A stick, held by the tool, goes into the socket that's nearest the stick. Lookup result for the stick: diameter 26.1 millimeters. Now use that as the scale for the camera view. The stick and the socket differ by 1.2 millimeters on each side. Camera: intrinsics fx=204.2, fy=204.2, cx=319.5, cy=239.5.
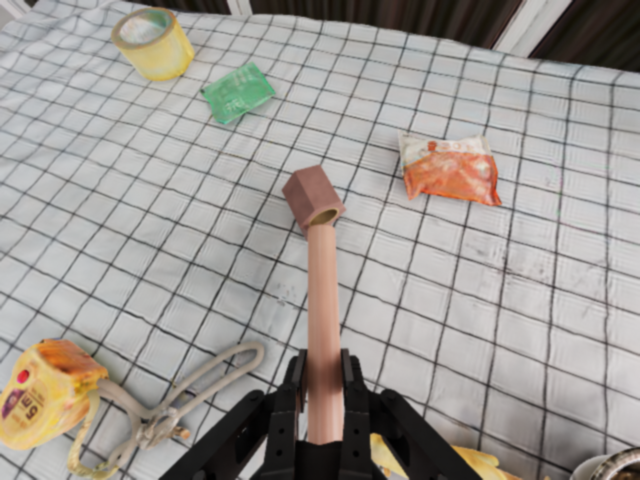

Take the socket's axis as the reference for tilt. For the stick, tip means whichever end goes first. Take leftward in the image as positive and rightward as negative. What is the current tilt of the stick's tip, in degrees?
-24.1°
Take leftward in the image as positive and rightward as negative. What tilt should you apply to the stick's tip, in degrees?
24.1°
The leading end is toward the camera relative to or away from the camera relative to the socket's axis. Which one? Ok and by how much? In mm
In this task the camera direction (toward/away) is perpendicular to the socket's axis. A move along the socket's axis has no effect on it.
Hard to tell from this view: somewhere between 6.0 mm toward and 6.0 mm away. I'd look again from closer, or from another side.
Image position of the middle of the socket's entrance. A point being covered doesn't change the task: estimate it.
(323, 218)
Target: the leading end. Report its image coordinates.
(321, 229)
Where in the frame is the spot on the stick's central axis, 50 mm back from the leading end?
(322, 281)
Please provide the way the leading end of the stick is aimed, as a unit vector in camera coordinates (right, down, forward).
[-0.02, -0.95, 0.32]
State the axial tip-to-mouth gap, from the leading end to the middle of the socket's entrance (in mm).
8.2 mm
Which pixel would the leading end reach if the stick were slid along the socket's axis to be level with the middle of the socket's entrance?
(317, 222)
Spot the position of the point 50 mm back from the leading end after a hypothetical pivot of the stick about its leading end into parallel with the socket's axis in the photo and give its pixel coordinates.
(345, 276)
